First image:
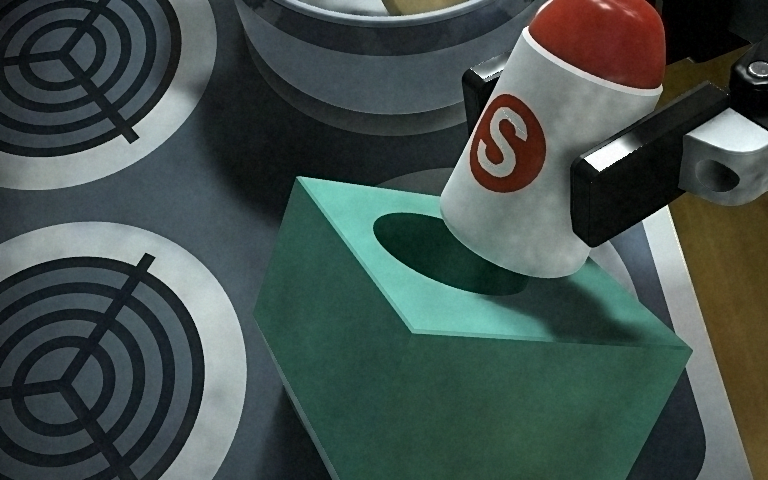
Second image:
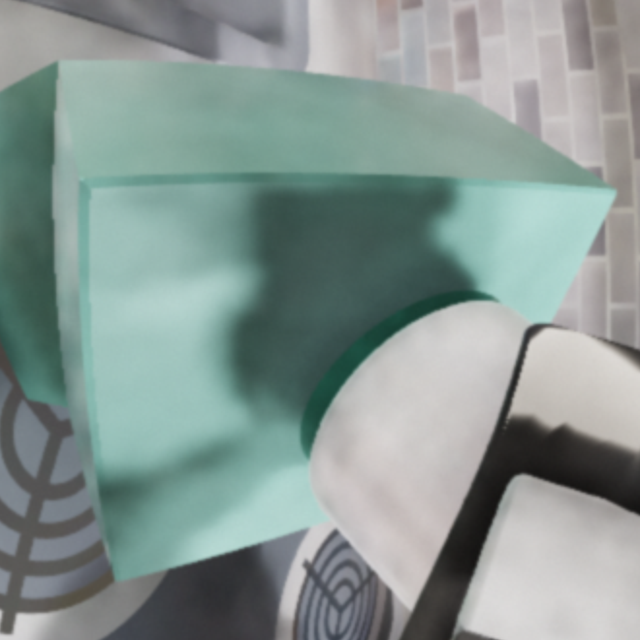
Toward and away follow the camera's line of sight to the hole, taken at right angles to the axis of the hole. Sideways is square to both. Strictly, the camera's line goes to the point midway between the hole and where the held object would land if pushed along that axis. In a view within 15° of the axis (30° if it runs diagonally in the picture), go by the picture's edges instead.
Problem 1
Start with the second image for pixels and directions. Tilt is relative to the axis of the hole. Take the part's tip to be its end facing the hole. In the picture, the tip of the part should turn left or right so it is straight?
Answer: right
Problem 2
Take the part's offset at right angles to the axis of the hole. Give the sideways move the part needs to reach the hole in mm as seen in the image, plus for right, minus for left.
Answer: +0.9 mm
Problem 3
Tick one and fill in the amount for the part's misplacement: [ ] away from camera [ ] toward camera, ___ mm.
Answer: Toward camera, 11.0 mm
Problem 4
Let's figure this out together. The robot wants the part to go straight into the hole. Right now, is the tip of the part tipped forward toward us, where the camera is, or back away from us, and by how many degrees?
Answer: Back away from us, 3 degrees.
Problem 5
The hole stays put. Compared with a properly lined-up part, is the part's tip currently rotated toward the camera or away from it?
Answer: The tip is rotated 3° away from the camera.
